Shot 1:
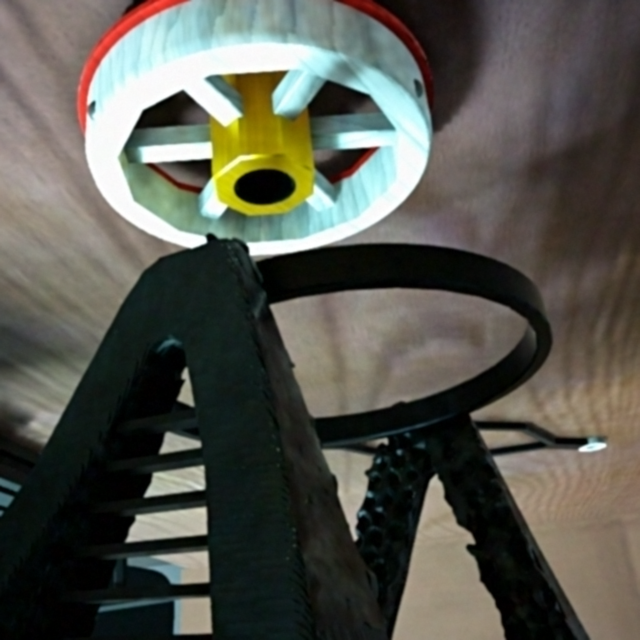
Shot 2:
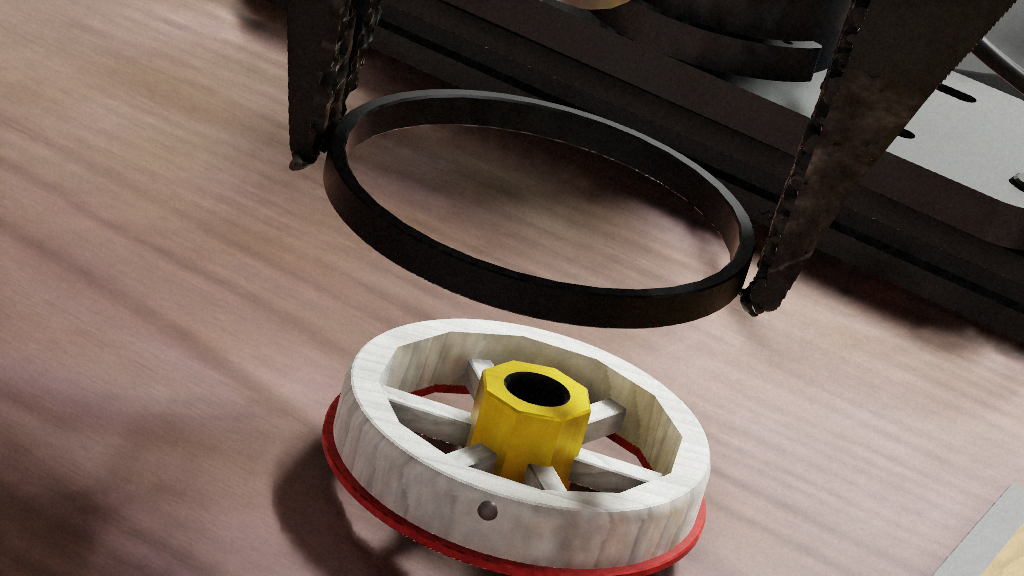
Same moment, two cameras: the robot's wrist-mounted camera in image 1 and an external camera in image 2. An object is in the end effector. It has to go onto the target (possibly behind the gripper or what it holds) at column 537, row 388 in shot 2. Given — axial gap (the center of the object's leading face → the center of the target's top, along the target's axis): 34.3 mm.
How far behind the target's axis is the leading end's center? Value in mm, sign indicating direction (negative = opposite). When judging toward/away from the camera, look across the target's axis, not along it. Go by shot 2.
-7.4
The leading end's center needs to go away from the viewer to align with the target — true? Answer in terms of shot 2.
Yes
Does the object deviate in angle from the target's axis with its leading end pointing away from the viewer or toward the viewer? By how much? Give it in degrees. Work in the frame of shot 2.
Away, 1°
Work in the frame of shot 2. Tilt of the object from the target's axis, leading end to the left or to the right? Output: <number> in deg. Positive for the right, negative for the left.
0
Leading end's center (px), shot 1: (337, 352)
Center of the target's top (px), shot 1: (264, 188)
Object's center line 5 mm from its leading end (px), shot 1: (340, 379)
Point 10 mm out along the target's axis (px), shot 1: (267, 232)
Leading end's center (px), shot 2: (536, 217)
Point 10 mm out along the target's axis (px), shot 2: (550, 338)
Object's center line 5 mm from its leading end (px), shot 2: (543, 191)
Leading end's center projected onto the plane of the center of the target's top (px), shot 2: (488, 395)
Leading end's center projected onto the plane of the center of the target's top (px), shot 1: (318, 190)
